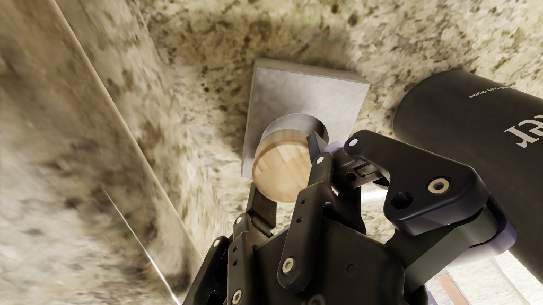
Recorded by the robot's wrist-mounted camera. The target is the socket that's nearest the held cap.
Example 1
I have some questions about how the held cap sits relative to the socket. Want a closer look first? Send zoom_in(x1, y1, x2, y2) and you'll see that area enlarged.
zoom_in(210, 70, 370, 230)
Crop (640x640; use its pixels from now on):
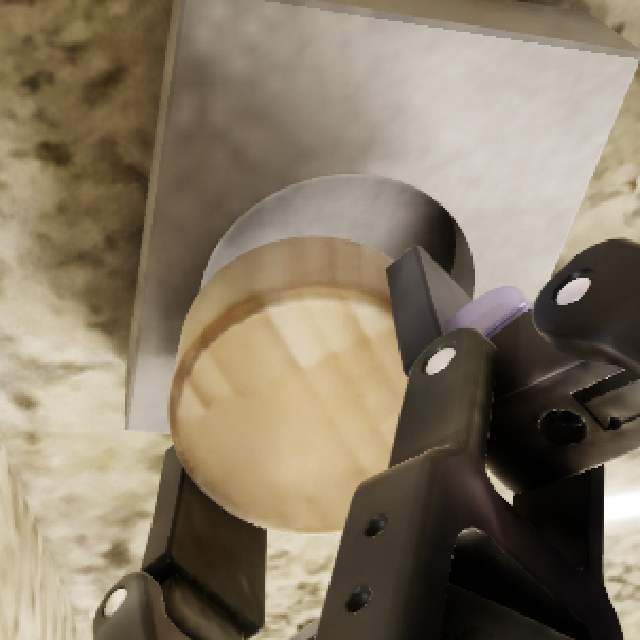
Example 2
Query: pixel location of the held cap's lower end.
(311, 356)
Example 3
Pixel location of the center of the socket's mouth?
(337, 300)
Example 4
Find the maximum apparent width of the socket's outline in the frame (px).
278
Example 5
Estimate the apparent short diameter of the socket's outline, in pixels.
229
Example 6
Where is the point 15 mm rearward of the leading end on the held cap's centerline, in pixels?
(313, 399)
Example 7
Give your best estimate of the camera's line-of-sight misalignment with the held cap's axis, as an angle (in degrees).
30
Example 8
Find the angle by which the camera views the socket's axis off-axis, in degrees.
34
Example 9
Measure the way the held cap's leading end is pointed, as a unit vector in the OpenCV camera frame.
[0.04, -0.47, 0.88]
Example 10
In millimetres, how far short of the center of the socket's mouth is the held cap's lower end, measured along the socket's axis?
10 mm
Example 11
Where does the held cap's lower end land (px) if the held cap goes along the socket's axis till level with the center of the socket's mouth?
(304, 327)
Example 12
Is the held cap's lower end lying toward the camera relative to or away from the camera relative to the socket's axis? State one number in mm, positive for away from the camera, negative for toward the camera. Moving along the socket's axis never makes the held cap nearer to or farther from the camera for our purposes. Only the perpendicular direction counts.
4
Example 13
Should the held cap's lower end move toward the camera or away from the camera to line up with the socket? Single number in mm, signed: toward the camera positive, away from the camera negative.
4
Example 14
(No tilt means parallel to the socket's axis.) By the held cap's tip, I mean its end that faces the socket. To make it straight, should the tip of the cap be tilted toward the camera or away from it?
The tip should be tilted 8° toward the camera.
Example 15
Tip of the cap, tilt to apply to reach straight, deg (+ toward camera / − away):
8°
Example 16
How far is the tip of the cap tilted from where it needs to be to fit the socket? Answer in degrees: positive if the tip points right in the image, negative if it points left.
+5°
